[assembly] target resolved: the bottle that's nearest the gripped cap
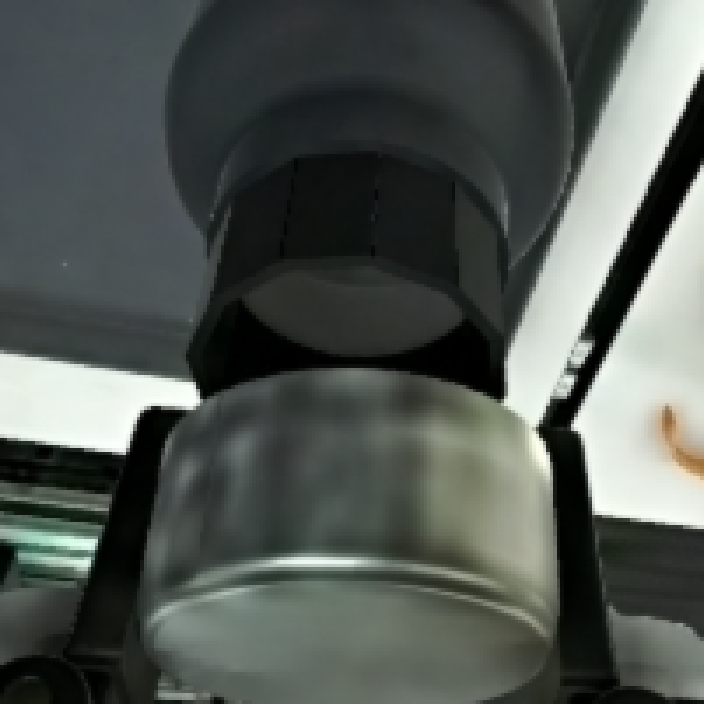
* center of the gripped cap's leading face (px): [358, 474]
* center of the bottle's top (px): [348, 376]
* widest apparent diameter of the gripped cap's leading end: 386 px
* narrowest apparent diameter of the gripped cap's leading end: 187 px
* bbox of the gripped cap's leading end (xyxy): [164, 366, 549, 554]
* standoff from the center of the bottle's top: 12.3 mm
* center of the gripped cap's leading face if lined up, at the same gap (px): [342, 448]
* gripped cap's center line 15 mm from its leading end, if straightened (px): [351, 575]
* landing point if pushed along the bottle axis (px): [362, 403]
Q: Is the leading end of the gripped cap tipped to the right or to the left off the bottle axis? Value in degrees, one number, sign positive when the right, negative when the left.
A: -1
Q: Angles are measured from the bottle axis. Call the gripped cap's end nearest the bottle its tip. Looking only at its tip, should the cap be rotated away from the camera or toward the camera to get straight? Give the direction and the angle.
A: Away from the camera, 9°
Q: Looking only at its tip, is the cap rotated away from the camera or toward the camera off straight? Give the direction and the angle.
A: Toward the camera, 9°
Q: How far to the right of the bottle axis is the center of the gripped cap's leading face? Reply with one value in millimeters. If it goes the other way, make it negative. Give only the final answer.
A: 2.3
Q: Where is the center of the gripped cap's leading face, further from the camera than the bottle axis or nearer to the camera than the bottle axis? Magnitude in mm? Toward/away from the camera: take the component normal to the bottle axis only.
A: 5.2 mm further
